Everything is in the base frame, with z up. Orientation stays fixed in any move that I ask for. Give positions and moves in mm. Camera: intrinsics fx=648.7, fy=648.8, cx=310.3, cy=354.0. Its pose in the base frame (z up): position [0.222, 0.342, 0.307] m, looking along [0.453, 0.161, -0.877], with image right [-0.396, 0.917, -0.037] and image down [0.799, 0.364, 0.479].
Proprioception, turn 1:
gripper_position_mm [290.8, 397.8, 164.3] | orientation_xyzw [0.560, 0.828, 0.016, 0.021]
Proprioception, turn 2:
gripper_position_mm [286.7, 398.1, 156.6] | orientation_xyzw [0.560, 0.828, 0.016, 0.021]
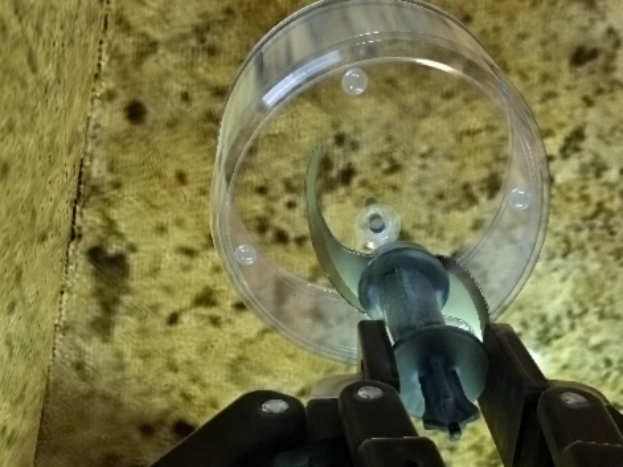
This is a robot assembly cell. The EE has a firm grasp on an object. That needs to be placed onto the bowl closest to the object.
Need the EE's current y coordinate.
398.1
